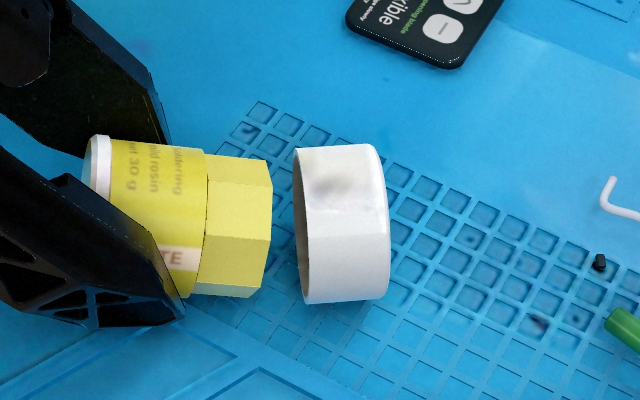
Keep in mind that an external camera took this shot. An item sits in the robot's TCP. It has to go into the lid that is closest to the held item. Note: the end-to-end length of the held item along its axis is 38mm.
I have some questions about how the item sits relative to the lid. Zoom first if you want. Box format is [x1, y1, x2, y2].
[90, 60, 340, 310]
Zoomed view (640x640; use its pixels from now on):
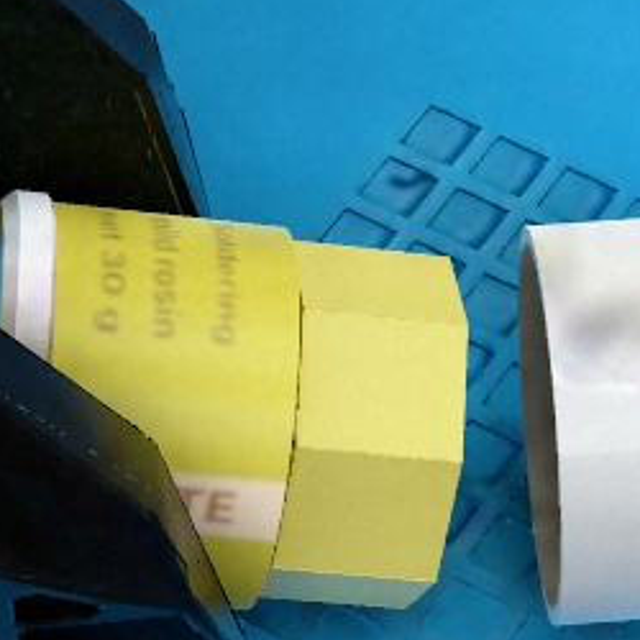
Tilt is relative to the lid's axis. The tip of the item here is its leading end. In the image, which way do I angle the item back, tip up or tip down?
Tip up
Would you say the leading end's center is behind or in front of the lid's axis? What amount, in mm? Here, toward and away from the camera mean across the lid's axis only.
Can't tell exactly from this view: somewhere between 6.0 mm in front and 5.0 mm behind. A closer look or another angle would help.
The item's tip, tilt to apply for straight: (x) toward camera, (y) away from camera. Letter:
x
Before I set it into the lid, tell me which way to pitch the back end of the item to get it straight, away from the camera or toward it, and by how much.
Away from the camera by 8.7°
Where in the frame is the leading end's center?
(427, 433)
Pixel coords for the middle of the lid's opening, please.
(539, 426)
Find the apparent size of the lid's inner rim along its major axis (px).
369 px
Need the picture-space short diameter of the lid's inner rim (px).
31 px
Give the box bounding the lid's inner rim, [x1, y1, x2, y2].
[519, 240, 560, 608]
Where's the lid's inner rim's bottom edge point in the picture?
(552, 611)
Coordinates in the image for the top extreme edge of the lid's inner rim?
(525, 240)
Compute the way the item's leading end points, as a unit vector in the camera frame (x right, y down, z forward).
[0.96, 0.10, 0.24]
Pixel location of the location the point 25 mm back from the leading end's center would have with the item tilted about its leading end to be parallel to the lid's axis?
(135, 455)
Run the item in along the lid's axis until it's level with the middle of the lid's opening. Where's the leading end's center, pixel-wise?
(539, 425)
